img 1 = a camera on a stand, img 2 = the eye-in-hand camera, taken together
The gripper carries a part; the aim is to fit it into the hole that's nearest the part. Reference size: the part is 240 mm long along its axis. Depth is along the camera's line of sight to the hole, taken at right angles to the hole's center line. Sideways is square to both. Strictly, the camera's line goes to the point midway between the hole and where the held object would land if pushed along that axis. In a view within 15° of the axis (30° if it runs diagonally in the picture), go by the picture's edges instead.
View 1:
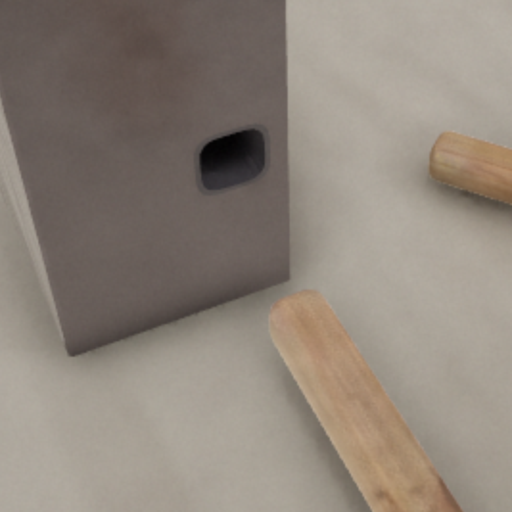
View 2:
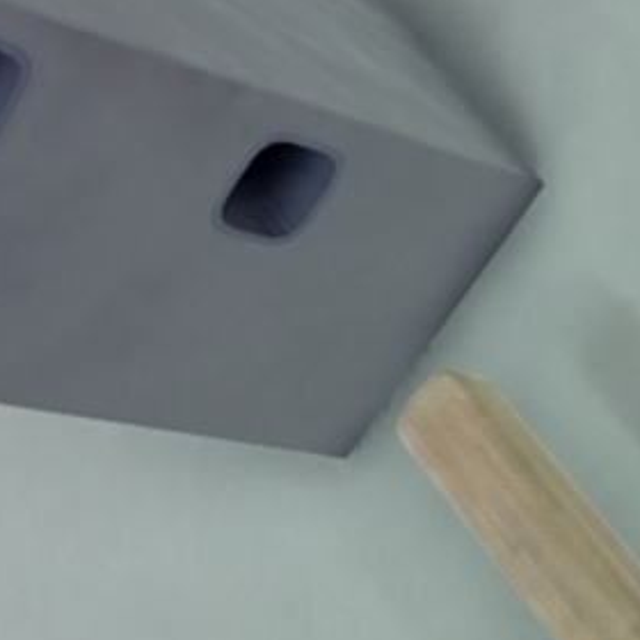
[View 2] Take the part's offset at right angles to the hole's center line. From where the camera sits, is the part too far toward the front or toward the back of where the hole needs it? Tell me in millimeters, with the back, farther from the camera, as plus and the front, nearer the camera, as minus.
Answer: +4.8 mm
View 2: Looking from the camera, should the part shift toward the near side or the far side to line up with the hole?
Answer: Near side
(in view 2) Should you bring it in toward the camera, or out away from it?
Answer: In toward the camera
